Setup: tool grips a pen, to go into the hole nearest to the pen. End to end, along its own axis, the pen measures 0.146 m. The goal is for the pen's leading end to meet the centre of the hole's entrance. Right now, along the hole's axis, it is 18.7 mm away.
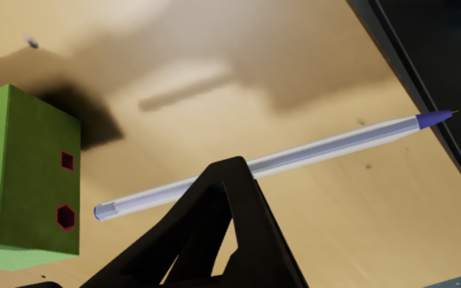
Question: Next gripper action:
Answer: Shift the pen 2.1 mm toward the top of the picture and 1.7 mm to the far side. Then guide it straight in.
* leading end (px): (98, 213)
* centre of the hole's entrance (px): (66, 217)
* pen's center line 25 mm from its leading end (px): (146, 199)
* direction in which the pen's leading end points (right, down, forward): [-0.90, 0.28, 0.33]
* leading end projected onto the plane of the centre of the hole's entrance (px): (64, 222)
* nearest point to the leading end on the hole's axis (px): (99, 208)
